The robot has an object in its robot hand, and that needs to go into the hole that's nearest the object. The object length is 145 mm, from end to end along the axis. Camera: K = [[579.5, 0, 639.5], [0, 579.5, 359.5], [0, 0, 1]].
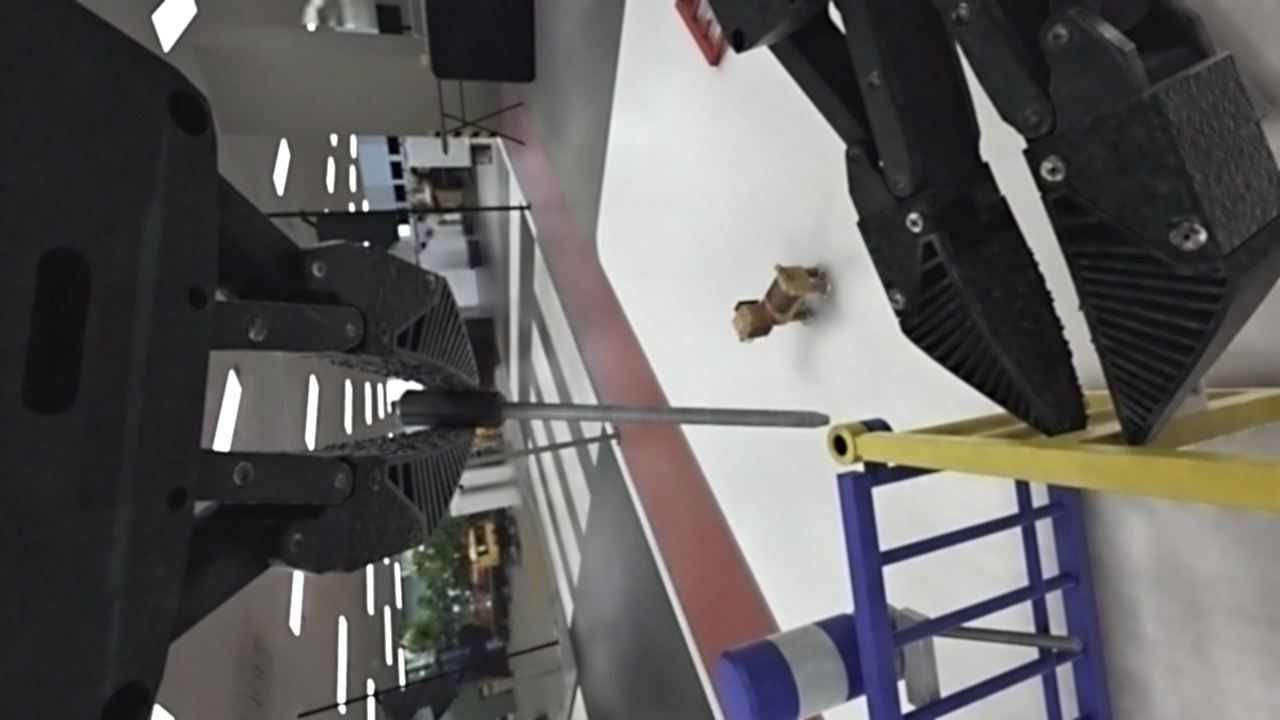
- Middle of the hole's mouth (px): (839, 445)
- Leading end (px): (828, 420)
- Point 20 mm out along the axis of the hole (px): (789, 455)
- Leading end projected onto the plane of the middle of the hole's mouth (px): (836, 418)
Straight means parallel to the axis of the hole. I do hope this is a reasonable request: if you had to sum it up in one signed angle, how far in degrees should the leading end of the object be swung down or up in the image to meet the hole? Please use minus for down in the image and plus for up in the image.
+13°
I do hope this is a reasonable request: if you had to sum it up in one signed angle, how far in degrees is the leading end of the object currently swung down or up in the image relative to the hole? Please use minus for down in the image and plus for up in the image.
-13°
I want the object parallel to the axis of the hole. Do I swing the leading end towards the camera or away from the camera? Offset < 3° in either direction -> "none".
Away
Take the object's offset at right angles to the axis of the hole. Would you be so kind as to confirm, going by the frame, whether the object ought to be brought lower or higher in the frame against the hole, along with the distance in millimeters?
Lower, 8.9 mm
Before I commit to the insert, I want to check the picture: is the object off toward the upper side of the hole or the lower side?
It's off toward the upper side in the picture.
